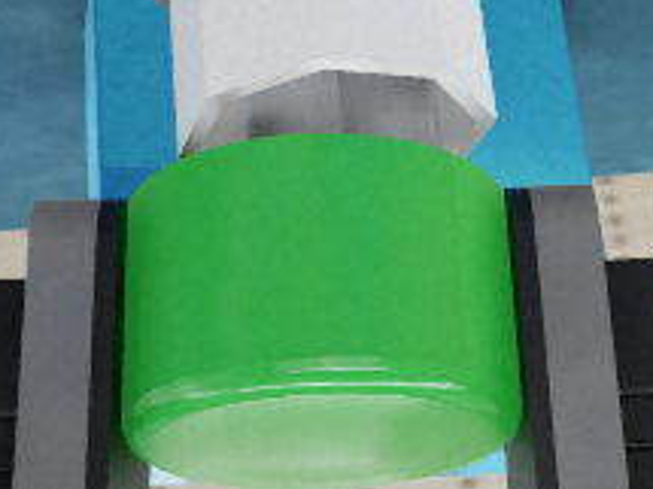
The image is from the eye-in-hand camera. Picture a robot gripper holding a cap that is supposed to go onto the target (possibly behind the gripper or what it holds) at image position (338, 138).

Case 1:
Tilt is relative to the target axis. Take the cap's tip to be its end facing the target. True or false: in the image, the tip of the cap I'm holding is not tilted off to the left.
True
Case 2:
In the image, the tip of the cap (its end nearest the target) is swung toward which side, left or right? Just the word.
right
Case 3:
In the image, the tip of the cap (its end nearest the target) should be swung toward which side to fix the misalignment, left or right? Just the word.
left
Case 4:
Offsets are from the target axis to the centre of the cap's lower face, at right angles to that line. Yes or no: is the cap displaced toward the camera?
No
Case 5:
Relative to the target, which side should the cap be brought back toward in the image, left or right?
Right
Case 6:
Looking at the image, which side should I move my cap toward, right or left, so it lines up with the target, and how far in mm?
Right, 2.2 mm
